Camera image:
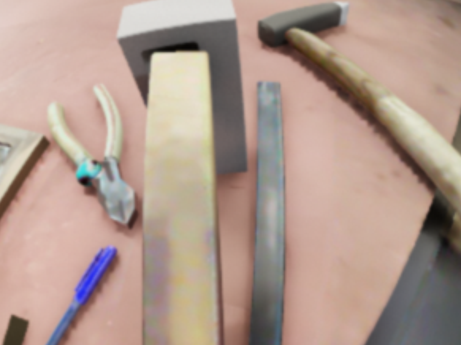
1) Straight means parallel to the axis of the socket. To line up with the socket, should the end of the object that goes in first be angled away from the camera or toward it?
away
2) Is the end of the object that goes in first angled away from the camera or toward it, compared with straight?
toward
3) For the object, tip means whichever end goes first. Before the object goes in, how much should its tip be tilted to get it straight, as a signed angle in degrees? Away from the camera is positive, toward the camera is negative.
+4°
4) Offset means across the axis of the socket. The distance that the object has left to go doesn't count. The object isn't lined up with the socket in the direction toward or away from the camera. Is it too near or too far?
Too near
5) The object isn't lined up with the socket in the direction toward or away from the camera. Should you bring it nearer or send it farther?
Farther
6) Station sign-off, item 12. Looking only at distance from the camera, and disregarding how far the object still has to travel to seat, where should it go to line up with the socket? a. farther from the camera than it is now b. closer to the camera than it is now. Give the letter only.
a
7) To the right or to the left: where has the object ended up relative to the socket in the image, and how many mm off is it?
To the right, 1.7 mm
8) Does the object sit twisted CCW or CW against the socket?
It sits twisted 10° CW.
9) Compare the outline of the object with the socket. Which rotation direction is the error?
Clockwise
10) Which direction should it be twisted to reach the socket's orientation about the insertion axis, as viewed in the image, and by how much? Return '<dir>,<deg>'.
counterclockwise,10
